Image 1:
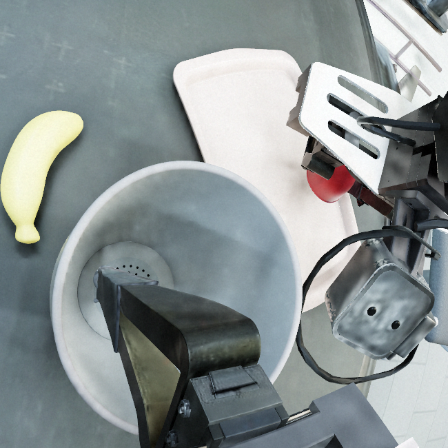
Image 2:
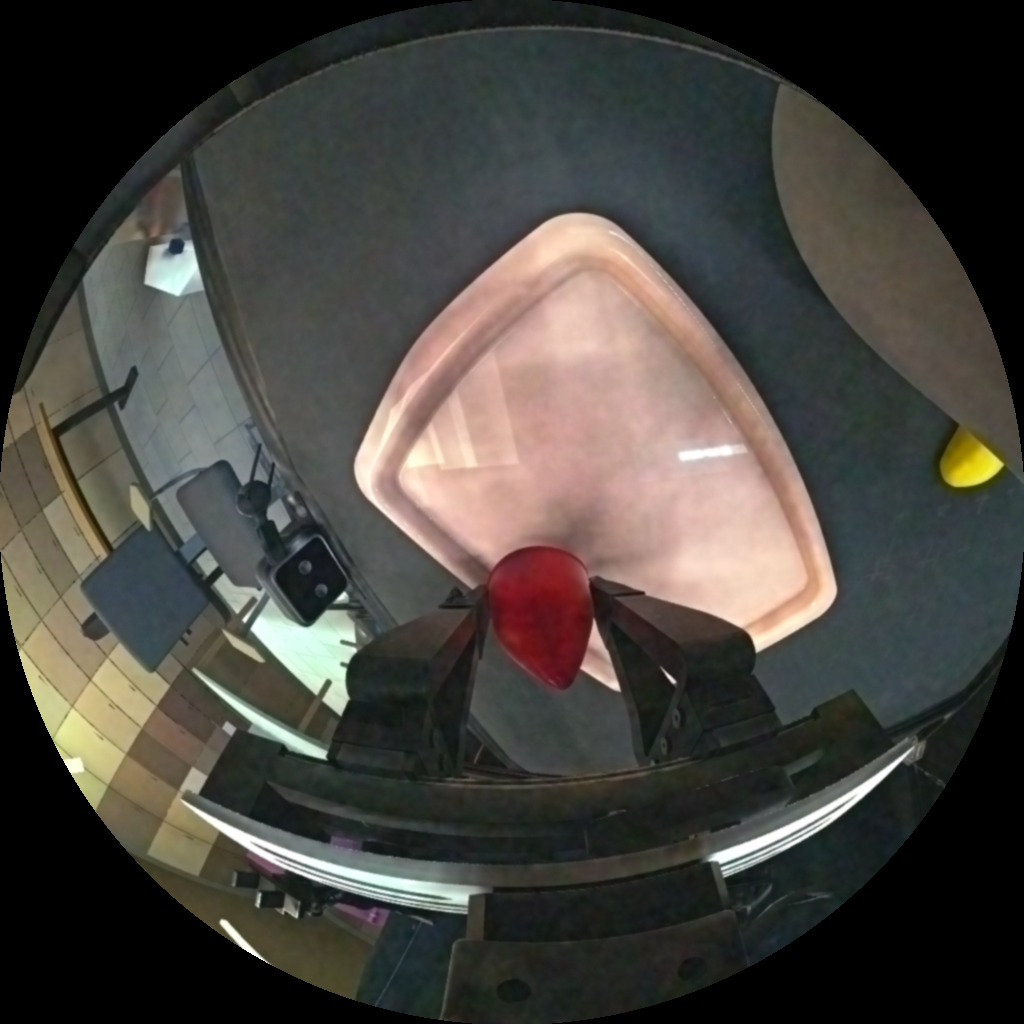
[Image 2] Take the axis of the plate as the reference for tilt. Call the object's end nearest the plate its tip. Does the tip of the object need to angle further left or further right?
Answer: Further right
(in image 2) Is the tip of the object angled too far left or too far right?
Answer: Too far left
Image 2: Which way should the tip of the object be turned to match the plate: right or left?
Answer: Right
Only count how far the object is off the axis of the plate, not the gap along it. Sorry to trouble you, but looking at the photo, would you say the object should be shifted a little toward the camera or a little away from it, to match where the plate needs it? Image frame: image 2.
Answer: toward
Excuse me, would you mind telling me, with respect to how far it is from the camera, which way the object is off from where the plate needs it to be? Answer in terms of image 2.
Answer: Too far from the camera
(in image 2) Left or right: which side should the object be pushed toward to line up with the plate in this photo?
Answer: right
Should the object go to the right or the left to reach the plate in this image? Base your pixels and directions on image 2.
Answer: The right
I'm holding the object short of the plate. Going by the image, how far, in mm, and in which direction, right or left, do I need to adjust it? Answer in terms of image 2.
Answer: 34 mm, right
